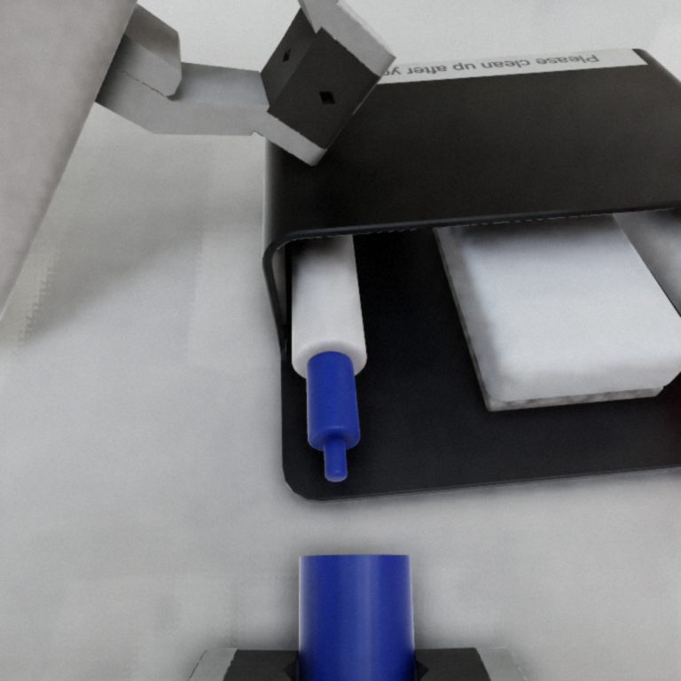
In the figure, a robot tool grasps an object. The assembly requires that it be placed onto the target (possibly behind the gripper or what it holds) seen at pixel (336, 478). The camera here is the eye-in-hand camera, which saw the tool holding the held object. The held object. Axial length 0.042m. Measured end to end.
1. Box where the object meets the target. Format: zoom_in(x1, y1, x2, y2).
zoom_in(190, 331, 540, 681)
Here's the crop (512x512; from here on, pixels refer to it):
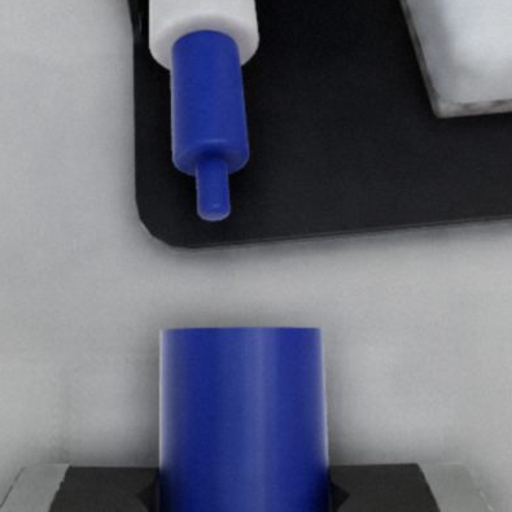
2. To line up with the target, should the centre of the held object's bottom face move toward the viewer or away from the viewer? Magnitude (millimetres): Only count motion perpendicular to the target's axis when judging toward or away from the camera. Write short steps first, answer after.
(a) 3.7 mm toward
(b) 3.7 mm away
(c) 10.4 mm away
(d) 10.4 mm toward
Leading end at (241, 329), target at (214, 216)
Gap along the axis ≈ 15.4 mm
Pushed straight on, it lands at (229, 204)
Its miss has a component of 10.9 px toward the viewer
Scale that way ≈ 2.92 px/mm
Offset = 10.9 / 2.92 = 3.7 mm
Final answer: b
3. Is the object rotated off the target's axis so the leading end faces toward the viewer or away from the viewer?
toward
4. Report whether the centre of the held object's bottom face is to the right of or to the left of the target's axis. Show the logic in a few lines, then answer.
Leading end at (241, 329), target at (214, 216)
Gap along the axis ≈ 15.4 mm
Pushed straight on, it lands at (229, 204)
Its miss has a component of 16.4 px to the right
Scale that way ≈ 7.53 px/mm
Offset = 16.4 / 7.53 = 2.2 mm
Final answer: right
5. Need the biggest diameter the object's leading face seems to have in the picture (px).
162 px
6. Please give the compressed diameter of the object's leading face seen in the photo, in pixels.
5 px
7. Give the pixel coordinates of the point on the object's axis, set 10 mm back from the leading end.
(243, 428)
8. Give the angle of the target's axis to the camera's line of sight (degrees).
68°
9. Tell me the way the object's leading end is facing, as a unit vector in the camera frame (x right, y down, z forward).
[-0.01, -0.90, 0.43]
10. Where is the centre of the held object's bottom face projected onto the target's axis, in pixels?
(223, 339)
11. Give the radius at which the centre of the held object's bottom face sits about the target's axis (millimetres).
4.3 mm
